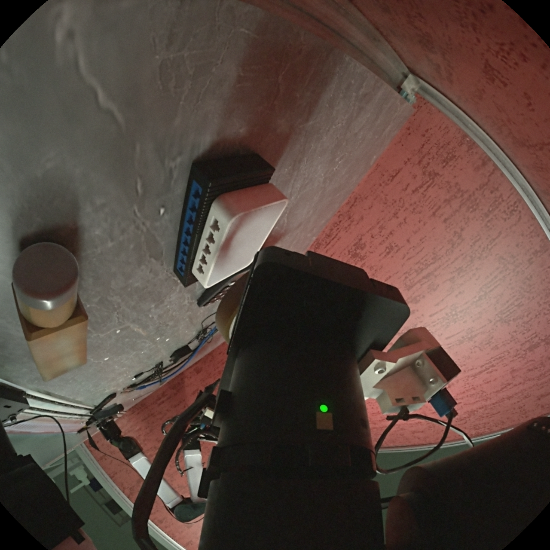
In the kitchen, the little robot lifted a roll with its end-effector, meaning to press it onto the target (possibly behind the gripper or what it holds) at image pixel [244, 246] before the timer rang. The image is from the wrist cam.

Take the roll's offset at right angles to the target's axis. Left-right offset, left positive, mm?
19.1 mm
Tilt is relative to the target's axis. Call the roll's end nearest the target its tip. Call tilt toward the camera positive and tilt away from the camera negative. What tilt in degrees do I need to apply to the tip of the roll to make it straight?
+22°
